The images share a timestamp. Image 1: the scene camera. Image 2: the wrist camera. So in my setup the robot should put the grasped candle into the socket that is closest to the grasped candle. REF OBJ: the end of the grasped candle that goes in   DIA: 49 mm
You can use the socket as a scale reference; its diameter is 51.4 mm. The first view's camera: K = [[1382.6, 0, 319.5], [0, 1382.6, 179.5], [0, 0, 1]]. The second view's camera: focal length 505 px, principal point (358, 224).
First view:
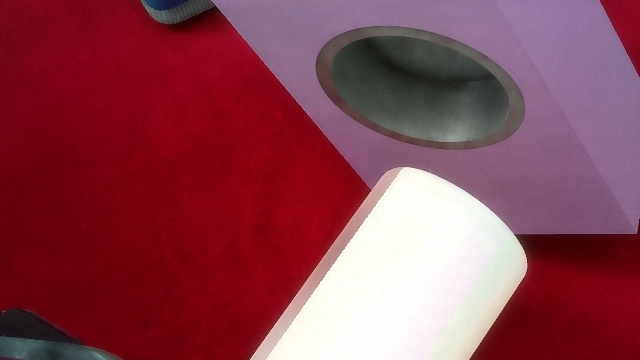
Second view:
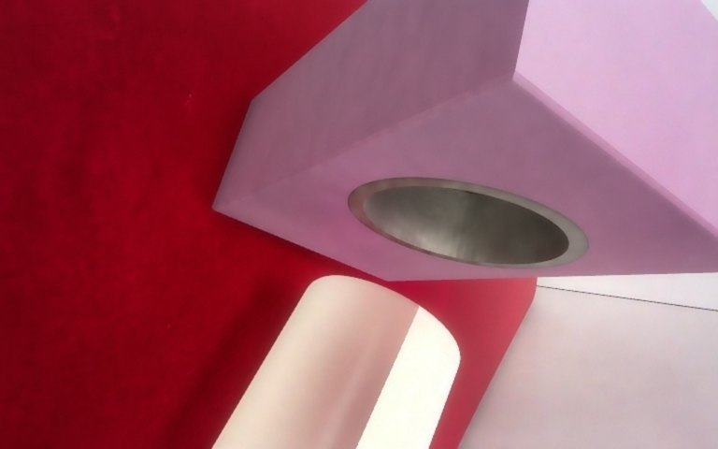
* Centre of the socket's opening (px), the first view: (419, 91)
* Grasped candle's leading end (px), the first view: (455, 221)
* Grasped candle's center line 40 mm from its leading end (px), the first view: (378, 333)
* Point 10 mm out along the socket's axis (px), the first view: (410, 121)
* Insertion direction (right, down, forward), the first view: [0.27, -0.85, 0.45]
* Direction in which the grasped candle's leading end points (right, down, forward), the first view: [0.56, -0.75, 0.34]
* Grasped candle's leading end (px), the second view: (382, 324)
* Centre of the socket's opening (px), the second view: (460, 230)
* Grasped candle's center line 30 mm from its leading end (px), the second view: (335, 420)
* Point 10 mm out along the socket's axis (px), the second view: (452, 268)
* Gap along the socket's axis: 24.6 mm
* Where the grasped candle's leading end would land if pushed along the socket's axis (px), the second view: (402, 245)
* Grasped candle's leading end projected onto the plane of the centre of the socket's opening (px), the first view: (474, 148)
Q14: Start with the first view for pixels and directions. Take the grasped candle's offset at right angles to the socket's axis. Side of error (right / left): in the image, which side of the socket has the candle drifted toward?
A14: Right
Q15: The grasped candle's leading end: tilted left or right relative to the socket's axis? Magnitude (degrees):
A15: Right, 19°
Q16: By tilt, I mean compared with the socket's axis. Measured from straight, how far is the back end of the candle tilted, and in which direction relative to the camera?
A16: 4°, away from the camera
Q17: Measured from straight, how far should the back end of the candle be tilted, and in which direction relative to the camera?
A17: 4°, toward the camera
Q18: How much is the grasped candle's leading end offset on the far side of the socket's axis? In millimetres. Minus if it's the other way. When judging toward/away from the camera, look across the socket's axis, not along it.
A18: 22.9
